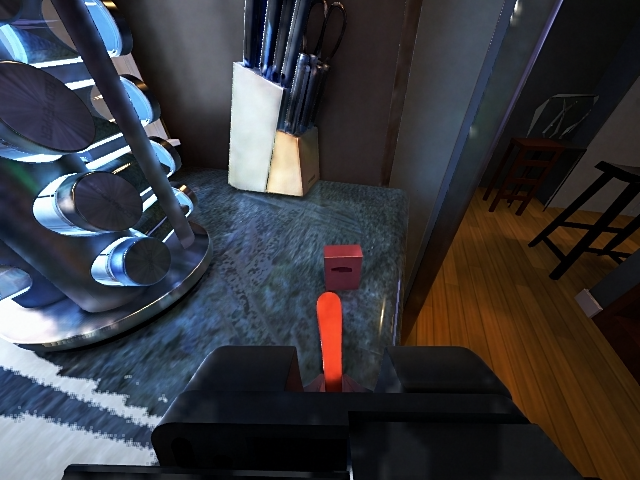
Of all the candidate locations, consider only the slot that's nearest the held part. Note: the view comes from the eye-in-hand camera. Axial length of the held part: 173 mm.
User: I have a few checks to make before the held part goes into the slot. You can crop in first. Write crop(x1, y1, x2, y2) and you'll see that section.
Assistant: crop(260, 250, 410, 400)
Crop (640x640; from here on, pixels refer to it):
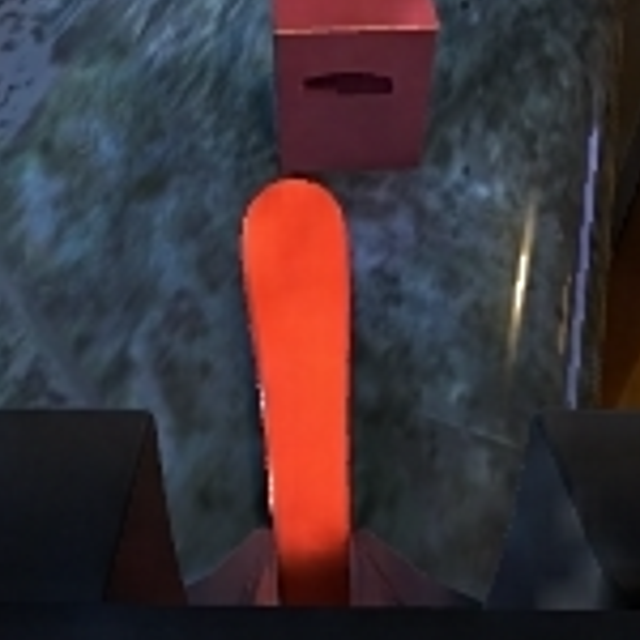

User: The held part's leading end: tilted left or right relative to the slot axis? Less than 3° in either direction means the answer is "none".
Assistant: none

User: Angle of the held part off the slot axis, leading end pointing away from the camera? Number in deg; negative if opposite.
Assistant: 0
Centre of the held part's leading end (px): (292, 185)
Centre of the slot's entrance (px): (346, 84)
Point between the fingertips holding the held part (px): (307, 553)
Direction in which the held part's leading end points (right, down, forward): [-0.02, -0.62, 0.79]
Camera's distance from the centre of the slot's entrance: 21.9 cm
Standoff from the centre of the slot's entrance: 26.5 mm
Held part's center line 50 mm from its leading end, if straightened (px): (307, 412)
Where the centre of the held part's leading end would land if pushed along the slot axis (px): (287, 98)
